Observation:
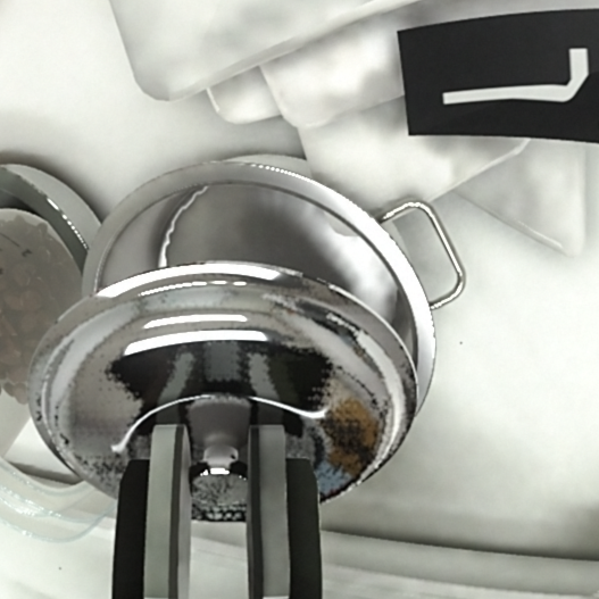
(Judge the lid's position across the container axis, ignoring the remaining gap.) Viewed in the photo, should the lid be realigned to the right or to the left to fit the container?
Left

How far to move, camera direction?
8.1 mm toward the camera.

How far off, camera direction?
8.1 mm too far from the camera.

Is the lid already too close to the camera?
No

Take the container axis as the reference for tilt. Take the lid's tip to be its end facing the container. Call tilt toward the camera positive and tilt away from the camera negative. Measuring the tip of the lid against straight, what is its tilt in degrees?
+2°

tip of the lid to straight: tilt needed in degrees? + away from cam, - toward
+2°

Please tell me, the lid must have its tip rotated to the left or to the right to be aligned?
To the right.

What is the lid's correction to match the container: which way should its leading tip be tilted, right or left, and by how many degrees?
Right, 20 degrees

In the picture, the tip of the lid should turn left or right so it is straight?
right
